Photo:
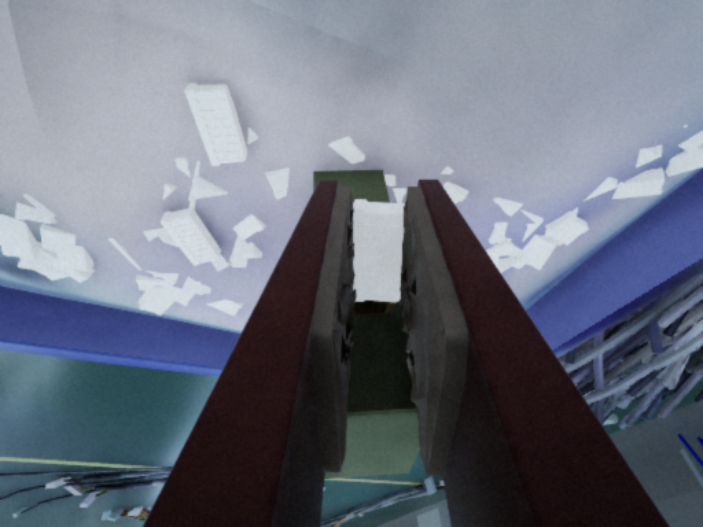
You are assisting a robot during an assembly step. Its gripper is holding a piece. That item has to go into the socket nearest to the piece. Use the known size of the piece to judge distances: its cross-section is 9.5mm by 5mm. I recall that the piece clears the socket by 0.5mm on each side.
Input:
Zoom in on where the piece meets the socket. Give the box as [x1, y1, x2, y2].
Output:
[280, 170, 480, 370]
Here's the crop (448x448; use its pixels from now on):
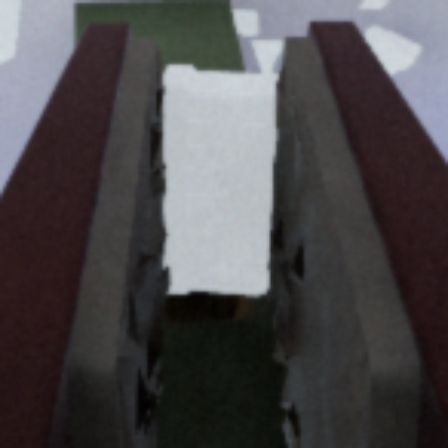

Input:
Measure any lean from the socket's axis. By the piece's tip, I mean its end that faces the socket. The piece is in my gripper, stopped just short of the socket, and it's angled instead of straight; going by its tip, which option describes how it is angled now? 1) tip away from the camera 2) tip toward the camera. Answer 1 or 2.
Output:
2

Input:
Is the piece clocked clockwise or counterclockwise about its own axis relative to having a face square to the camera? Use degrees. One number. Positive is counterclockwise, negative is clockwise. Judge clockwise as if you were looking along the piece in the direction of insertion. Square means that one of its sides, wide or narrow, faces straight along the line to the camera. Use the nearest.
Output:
-5

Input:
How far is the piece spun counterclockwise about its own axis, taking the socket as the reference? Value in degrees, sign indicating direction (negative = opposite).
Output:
-13

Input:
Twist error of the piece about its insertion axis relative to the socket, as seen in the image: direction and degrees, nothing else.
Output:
clockwise 13°

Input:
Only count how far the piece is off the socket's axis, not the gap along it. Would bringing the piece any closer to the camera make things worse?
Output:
No

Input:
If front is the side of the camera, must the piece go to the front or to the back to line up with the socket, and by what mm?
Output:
To the front, 0.8 mm.

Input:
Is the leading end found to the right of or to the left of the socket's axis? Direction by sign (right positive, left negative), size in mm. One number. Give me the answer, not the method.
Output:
2.3

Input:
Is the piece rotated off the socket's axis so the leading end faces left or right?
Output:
Right

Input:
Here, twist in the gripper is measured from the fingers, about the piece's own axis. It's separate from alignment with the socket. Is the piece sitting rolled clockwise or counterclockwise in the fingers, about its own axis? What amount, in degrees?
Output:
Clockwise, 7°

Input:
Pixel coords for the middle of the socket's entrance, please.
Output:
(191, 295)

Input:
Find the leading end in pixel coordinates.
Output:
(217, 282)

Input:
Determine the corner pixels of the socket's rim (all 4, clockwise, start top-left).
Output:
(133, 272), (242, 268), (251, 318), (136, 324)

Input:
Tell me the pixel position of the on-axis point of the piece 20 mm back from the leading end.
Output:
(220, 82)

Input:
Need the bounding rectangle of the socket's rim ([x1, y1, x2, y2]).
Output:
[133, 268, 251, 324]

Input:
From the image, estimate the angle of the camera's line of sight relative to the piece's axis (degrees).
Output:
53°

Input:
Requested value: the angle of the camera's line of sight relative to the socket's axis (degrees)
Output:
38°

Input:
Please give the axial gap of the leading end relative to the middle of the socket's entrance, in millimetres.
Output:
1.2 mm

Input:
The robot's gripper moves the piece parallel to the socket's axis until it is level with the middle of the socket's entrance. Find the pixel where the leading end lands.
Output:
(216, 290)
